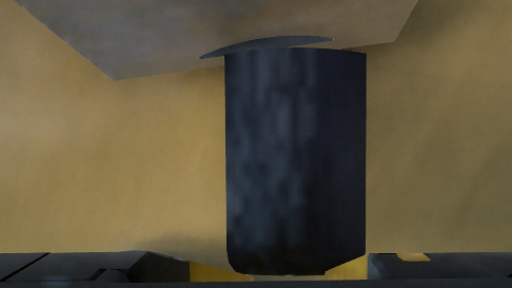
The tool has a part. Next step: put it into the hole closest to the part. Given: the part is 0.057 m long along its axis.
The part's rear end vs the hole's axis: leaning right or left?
left

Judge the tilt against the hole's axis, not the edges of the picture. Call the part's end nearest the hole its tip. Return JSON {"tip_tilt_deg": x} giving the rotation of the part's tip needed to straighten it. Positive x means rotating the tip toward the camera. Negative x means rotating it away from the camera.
{"tip_tilt_deg": -7}

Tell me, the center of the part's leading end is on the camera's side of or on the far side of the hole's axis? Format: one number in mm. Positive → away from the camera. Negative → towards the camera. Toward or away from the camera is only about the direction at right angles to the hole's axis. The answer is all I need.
-5.2

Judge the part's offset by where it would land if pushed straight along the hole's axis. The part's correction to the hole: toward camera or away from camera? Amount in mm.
Away from camera, 5.2 mm.

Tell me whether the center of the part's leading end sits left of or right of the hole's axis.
right
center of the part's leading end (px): (295, 51)
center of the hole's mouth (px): (265, 44)
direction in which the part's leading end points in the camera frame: [0.00, -1.00, -0.05]
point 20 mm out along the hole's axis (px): (275, 117)
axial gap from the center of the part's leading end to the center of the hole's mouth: 5.6 mm
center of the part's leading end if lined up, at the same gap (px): (268, 64)
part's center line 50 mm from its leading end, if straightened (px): (324, 250)
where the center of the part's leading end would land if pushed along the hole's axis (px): (292, 30)
